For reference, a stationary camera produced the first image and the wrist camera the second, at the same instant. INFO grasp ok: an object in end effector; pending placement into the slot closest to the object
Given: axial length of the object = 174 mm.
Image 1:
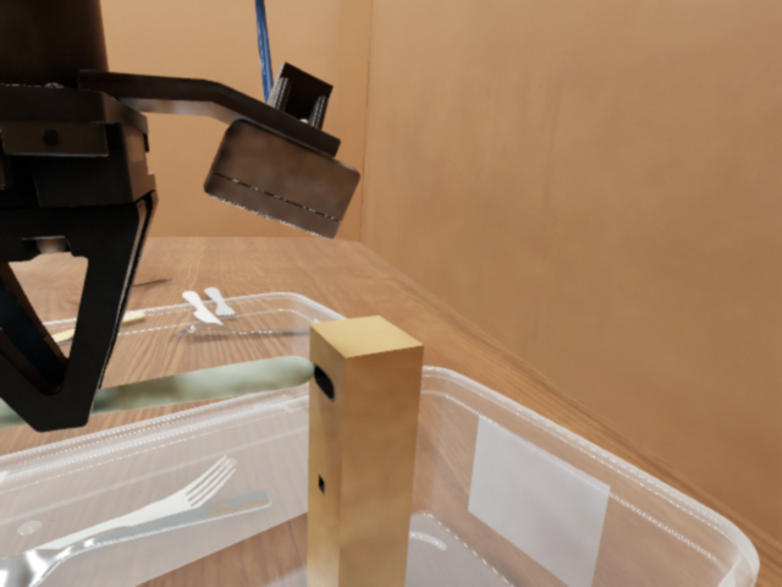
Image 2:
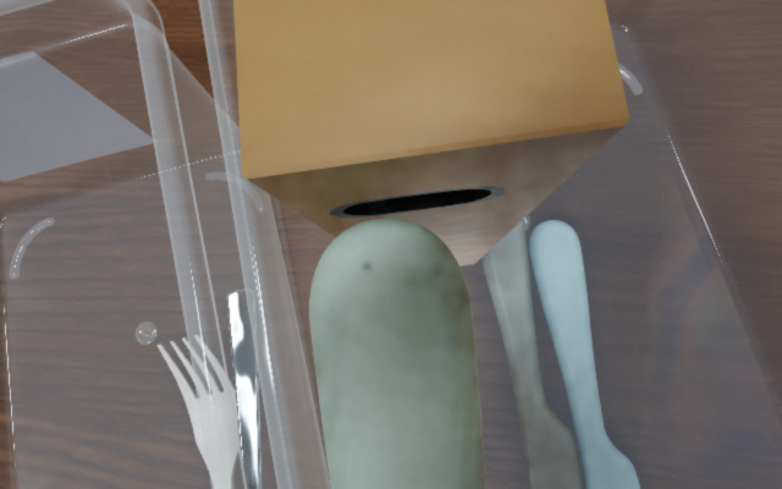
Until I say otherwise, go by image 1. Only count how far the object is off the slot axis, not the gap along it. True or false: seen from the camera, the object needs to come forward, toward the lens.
True

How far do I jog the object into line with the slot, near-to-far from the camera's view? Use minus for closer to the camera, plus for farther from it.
-2.8 mm

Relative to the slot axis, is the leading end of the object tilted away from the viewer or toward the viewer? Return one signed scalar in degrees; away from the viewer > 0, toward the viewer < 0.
+1

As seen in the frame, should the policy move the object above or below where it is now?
Below

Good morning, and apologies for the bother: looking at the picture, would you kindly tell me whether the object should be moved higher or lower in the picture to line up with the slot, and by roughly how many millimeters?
Lower, by 7.0 mm

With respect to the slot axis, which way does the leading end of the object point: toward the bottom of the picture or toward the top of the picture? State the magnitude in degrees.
0°
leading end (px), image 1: (312,367)
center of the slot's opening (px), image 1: (323,381)
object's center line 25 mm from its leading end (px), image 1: (254,376)
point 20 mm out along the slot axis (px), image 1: (277,390)
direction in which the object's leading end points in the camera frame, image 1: [0.87, -0.08, 0.49]
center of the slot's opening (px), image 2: (416,203)
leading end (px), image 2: (378,219)
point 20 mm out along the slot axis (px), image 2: (431,333)
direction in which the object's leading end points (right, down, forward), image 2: [-0.11, -0.98, 0.16]
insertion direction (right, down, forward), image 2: [-0.10, -0.98, 0.16]
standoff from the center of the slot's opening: 3.0 mm
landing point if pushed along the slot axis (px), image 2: (376,199)
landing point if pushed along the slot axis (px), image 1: (319,366)
